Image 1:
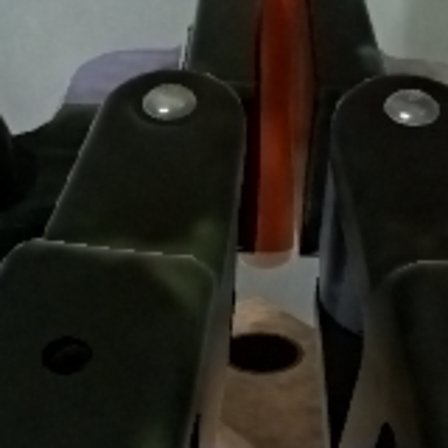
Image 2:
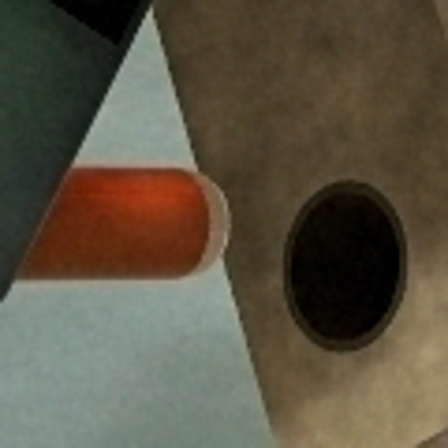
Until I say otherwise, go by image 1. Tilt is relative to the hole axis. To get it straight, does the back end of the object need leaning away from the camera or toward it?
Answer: Toward the camera
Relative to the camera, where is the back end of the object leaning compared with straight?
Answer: Away from the camera
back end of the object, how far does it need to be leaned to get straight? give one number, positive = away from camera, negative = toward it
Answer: -4°
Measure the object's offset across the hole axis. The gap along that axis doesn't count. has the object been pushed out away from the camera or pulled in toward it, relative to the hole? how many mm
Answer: pulled in toward the camera, 2 mm
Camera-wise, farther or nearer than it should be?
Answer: Nearer
